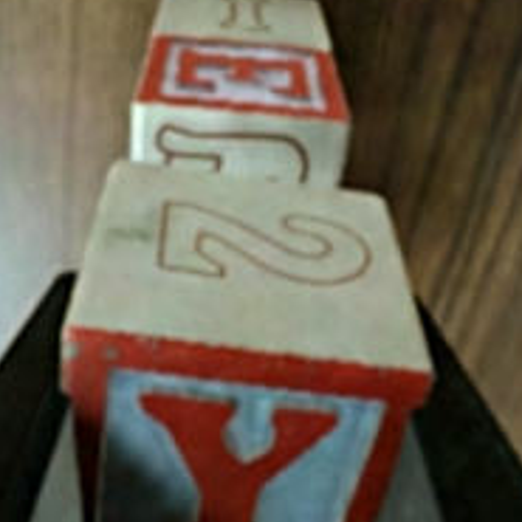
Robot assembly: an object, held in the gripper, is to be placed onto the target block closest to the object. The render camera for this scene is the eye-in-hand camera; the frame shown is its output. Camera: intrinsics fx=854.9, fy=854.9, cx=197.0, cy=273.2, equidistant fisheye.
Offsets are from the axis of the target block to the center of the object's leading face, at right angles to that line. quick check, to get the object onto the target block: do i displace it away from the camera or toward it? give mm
away from the camera, 3.2 mm

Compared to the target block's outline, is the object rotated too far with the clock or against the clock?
with

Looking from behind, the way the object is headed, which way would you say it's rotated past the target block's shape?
Clockwise.

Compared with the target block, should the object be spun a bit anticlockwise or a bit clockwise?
anticlockwise

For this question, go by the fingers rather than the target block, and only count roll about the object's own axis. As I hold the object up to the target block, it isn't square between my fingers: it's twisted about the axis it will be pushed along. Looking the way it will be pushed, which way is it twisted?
Clockwise
